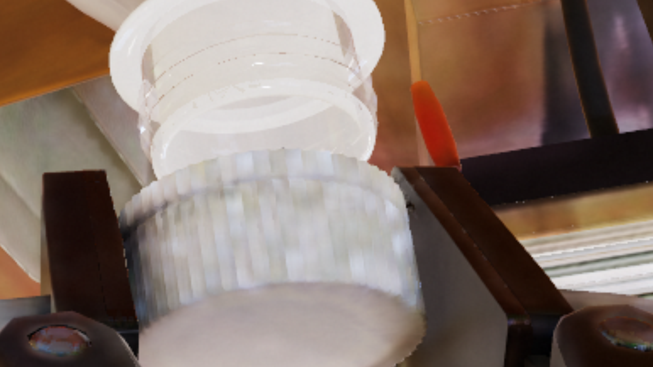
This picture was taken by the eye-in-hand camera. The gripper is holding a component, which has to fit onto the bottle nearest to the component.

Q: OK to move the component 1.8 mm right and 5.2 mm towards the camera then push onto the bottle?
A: No. That move goes the wrong way. Shift the component 1.8 mm right and 5.2 mm away from the camera. Then push it straight on.
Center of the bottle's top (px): (263, 153)
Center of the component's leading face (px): (256, 220)
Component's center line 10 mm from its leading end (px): (270, 306)
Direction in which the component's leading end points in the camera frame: [-0.03, -0.82, 0.57]
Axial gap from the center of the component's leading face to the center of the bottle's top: 11.4 mm
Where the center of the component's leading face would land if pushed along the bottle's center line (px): (242, 131)
